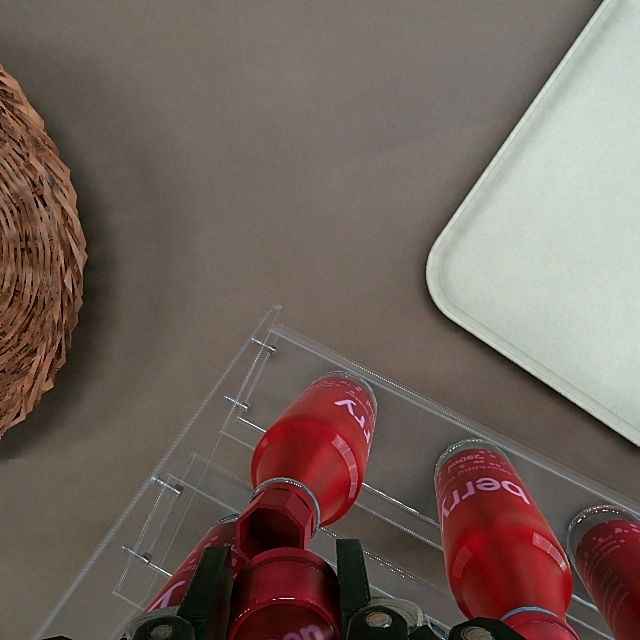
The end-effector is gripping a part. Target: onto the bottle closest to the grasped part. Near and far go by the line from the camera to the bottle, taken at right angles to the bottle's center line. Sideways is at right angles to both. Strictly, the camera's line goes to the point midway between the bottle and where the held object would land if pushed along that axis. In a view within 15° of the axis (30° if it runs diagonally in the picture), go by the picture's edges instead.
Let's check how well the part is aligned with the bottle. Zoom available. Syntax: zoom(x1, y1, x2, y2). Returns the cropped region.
zoom(160, 410, 390, 640)
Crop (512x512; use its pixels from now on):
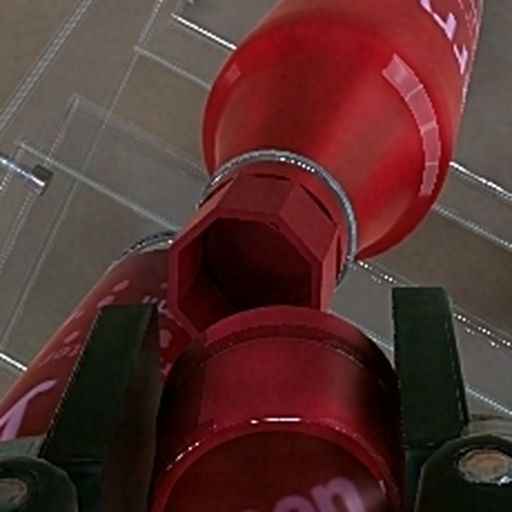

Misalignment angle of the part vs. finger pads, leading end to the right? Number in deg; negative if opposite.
0.0

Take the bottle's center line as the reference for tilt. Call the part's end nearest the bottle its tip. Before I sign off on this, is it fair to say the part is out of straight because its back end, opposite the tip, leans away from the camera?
Yes

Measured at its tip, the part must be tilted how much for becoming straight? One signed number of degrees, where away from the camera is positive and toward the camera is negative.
+3.3°

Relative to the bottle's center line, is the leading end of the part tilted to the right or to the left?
Left

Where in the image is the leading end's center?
(282, 414)

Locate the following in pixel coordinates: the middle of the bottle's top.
(243, 286)

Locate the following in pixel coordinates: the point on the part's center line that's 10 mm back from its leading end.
(279, 477)

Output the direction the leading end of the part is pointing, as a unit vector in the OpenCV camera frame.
[-0.03, -0.21, 0.98]

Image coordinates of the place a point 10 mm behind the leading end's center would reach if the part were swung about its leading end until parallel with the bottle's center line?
(262, 464)

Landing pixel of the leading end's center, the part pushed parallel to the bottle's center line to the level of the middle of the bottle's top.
(323, 309)
